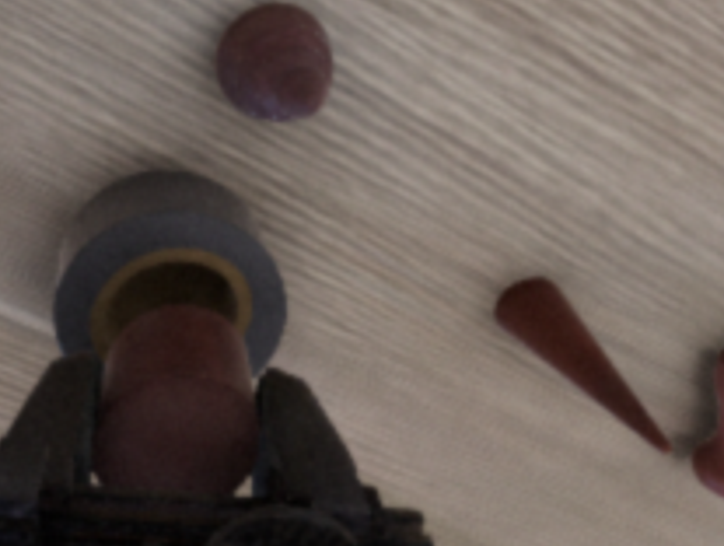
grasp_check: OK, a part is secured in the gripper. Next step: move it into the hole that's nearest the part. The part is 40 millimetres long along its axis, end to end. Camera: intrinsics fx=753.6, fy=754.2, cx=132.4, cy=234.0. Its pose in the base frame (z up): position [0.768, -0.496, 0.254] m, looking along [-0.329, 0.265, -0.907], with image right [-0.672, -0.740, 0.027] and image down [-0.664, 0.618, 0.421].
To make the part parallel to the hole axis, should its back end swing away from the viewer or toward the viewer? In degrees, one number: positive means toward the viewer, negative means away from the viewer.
-7.6
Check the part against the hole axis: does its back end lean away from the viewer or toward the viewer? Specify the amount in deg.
7.6° toward
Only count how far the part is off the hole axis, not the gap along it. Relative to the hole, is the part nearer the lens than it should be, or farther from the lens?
Farther
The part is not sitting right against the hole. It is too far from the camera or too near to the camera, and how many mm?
Too far from the camera, by 4.6 mm.
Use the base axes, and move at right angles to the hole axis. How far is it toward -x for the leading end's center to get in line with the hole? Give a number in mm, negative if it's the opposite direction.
-3.5
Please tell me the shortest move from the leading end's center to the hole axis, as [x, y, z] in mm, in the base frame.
[3.5, -2.9, 0.0]
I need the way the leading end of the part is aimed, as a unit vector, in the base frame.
[-0.14, 0.02, -0.99]
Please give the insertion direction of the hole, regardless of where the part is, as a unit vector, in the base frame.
[0.00, 0.00, -1.00]
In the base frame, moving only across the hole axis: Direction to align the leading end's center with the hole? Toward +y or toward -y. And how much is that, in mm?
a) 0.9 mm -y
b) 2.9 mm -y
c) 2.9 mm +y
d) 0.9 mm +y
b
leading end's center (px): [175, 366]
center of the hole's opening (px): [170, 319]
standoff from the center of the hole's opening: 18.2 mm
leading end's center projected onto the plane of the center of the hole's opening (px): [170, 332]
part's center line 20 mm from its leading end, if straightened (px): [181, 412]
